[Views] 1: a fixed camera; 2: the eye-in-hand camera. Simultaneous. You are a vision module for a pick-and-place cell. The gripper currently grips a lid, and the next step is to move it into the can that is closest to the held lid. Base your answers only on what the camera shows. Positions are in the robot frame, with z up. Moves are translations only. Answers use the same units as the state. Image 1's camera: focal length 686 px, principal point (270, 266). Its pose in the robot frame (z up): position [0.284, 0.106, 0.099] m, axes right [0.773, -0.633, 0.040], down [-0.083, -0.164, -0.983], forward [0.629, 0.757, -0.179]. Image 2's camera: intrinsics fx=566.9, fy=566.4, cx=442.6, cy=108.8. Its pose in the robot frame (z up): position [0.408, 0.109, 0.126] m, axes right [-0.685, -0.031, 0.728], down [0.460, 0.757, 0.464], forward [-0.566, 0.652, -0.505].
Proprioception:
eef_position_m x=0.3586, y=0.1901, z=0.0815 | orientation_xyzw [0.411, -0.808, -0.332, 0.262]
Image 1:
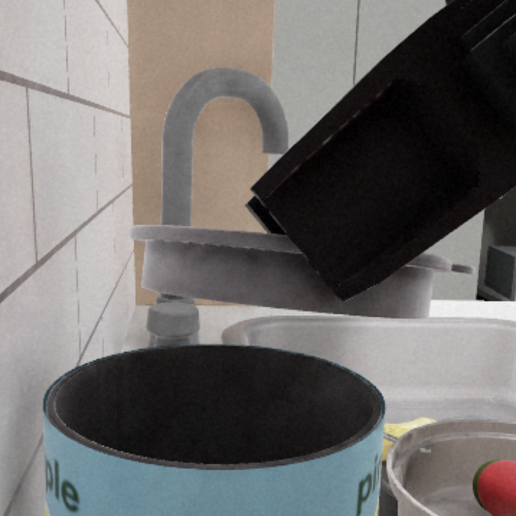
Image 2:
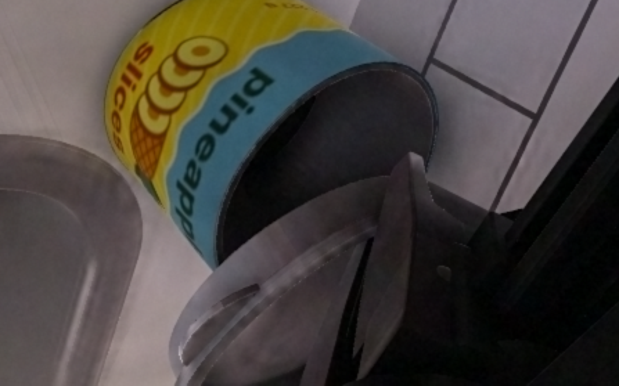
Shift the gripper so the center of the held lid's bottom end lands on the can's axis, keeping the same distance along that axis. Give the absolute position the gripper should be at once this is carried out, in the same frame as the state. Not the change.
x=0.3404, y=0.1877, z=0.0815
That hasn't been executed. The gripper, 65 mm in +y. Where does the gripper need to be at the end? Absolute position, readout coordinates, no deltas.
x=0.3586, y=0.2551, z=0.0815
